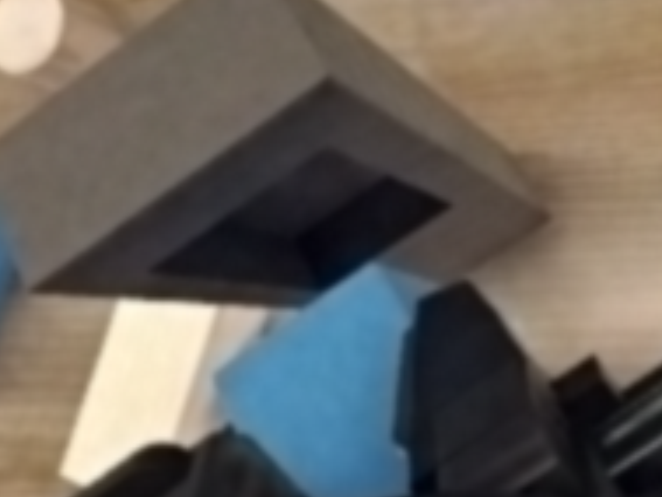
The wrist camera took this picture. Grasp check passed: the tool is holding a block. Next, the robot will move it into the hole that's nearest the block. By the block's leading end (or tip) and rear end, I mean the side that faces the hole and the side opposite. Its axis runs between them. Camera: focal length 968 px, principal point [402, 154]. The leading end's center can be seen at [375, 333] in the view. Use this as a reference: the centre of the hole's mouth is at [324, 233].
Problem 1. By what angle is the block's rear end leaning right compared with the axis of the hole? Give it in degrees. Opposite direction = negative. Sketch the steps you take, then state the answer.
Leading end at [375, 333]
10 mm back along its center line: [404, 386]
If it were straight, that would be at [405, 387]
The difference has a component of 0.3 px left
At about 6.23 px/mm, that's 0.3 / 6.23 = 0.0 mm
Its rear end leans asin(0.0 / 10) = 0° that way
Final answer: 0
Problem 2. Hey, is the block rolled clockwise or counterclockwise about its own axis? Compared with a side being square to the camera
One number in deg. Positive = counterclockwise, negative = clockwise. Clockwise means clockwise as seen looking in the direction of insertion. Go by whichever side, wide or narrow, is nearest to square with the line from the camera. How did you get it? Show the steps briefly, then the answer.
Across its leading end, its midline runs from [306, 381] to [448, 284]
Square to the camera, that would run from [296, 378] to [453, 289]
So it's rolled about 18° counterclockwise
Final answer: +18
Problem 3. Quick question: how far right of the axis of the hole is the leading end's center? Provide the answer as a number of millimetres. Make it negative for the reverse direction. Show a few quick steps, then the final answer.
Leading end at [375, 333], hole at [324, 233]
Gap along the axis ≈ 19.4 mm
Pushed straight in, it lands at [321, 235]
Its miss has a component of 3.6 px left
Scale that way ≈ 5.86 px/mm
Offset = 3.6 / 5.86 = 0.6 mm
Final answer: -0.6
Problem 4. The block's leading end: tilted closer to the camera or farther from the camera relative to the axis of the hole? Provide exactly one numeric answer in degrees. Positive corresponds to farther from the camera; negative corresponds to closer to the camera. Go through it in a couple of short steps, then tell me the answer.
If it were straight, the block would be seen about 80° from end-on
It's seen about 75° from end-on
Its rear end leans 80 - 75 = 5° closer to the camera, so its leading end points farther from the camera
Final answer: +5
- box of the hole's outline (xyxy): [145, 146, 454, 291]
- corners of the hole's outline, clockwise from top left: [145, 272], [325, 146], [454, 205], [324, 291]
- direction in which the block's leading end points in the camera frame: [-0.48, -0.78, 0.40]
